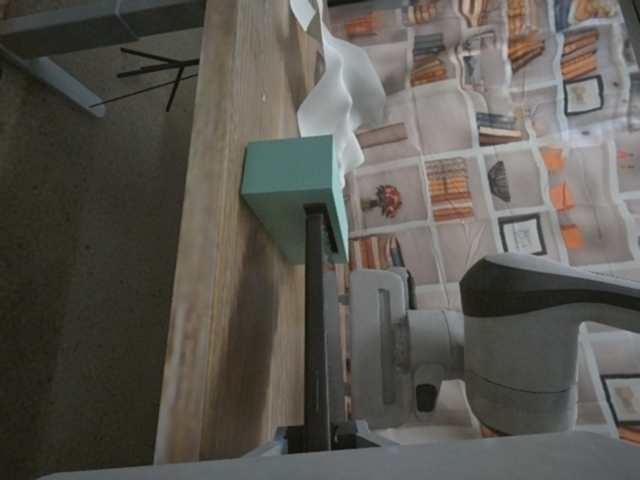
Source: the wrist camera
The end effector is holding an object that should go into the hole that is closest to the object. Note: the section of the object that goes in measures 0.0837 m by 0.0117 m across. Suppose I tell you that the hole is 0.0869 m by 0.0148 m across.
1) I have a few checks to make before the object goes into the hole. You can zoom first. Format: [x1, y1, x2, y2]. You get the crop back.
[150, 120, 490, 460]
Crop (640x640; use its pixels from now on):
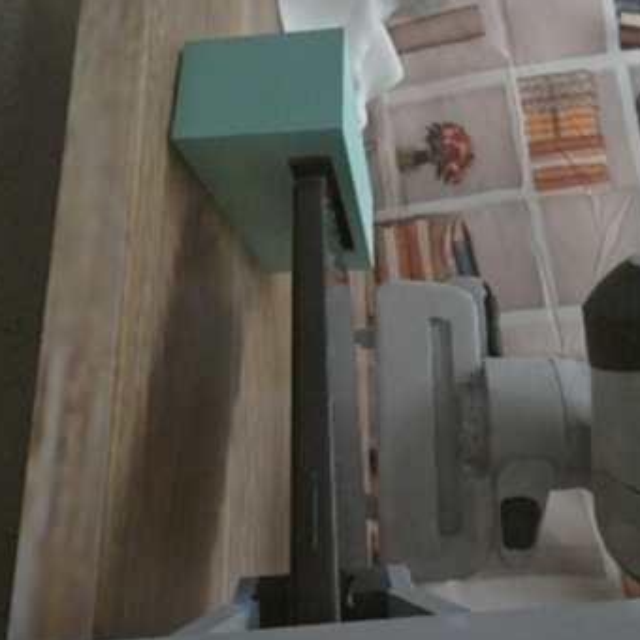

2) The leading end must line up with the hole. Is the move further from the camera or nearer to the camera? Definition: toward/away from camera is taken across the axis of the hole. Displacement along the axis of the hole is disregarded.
Further

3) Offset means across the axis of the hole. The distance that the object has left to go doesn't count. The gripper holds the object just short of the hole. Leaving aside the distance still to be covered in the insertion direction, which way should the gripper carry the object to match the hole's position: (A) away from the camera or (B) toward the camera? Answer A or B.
A

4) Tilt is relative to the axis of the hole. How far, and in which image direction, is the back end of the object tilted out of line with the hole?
2.5° to the right

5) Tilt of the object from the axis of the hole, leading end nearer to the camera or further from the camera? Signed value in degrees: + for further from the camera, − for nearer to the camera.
14.6

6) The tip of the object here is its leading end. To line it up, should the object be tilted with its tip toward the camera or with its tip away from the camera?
Tilt it 14.6° with its tip toward the camera.

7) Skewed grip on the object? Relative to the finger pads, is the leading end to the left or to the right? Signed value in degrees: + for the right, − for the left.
2.3
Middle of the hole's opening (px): [326, 212]
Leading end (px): [325, 233]
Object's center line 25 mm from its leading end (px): [327, 285]
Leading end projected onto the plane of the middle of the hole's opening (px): [325, 209]
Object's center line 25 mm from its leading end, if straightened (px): [324, 292]
